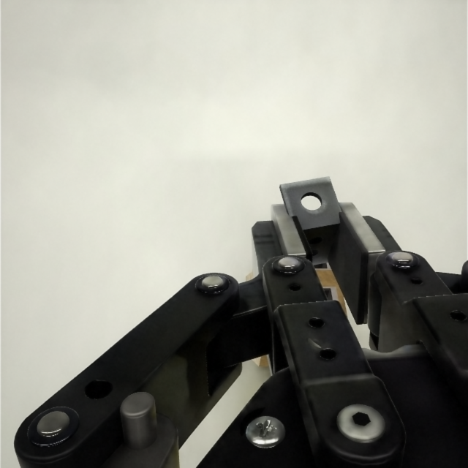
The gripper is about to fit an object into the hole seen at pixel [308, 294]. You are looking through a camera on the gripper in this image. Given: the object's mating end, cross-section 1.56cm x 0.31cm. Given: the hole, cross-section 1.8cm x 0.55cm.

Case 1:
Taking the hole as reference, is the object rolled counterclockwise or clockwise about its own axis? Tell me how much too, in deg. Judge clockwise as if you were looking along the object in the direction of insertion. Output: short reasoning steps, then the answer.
Across its leading end, its midline runs from (284, 266) to (329, 258)
Matched to the hole, that would run from (283, 263) to (329, 261)
So it's rolled about 9° counterclockwise
Final answer: 9 degrees counterclockwise
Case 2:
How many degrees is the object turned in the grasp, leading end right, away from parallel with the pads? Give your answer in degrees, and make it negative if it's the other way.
0
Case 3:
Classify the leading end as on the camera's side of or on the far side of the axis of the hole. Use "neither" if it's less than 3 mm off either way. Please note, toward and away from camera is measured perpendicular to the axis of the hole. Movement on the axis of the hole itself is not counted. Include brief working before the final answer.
Leading end at (306, 262), hole at (308, 294)
Gap along the axis ≈ 29.7 mm
Pushed straight in, it lands at (294, 304)
Its miss has a component of 13.5 px towards the camera
Scale that way ≈ 2.27 px/mm
Offset = 13.5 / 2.27 = 5.9 mm
Final answer: Camera's side
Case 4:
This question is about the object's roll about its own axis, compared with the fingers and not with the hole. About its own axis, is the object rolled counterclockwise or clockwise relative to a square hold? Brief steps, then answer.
Across its leading end, its midline runs from (284, 266) to (329, 258)
Square in the fingers, that would run from (283, 263) to (329, 260)
So it's rolled about 8° counterclockwise
Final answer: Counterclockwise
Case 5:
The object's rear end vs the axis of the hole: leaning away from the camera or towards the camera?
Towards
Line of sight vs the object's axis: 27 degrees
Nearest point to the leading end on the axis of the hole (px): (322, 252)
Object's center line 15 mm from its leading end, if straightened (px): (314, 236)
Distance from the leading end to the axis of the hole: 7.2 mm
